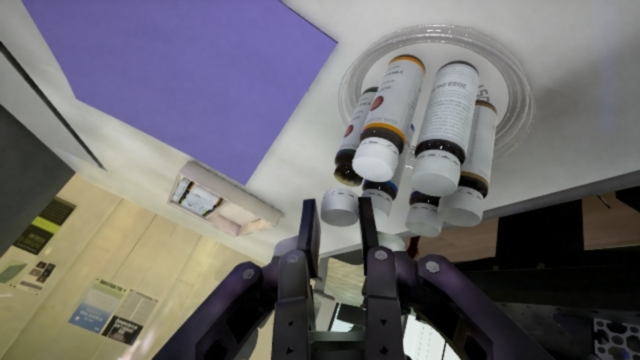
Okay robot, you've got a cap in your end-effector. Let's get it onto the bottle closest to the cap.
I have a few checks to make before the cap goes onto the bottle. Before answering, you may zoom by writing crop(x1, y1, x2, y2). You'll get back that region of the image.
crop(290, 140, 390, 240)
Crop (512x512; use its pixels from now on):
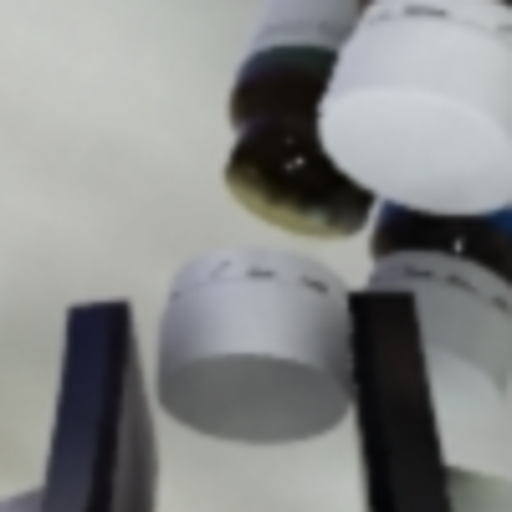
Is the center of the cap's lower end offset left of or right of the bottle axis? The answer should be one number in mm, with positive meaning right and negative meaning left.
0.2
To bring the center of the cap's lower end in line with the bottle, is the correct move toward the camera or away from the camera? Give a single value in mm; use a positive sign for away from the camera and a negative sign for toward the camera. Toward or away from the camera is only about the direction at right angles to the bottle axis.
3.3
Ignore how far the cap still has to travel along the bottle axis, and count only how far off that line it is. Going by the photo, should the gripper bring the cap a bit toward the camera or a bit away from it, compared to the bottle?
A bit away from the camera, 3.3 mm.
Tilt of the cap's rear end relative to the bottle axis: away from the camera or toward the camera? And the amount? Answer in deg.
8.3 deg toward
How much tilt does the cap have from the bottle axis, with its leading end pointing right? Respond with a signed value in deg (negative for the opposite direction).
-14.4
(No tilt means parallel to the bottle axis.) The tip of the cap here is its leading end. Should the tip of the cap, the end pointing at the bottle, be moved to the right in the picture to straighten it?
Yes
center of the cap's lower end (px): [259, 296]
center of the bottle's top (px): [295, 197]
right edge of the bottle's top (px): [367, 224]
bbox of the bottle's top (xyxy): [224, 152, 368, 238]
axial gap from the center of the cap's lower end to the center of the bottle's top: 15.4 mm
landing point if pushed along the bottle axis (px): [301, 185]
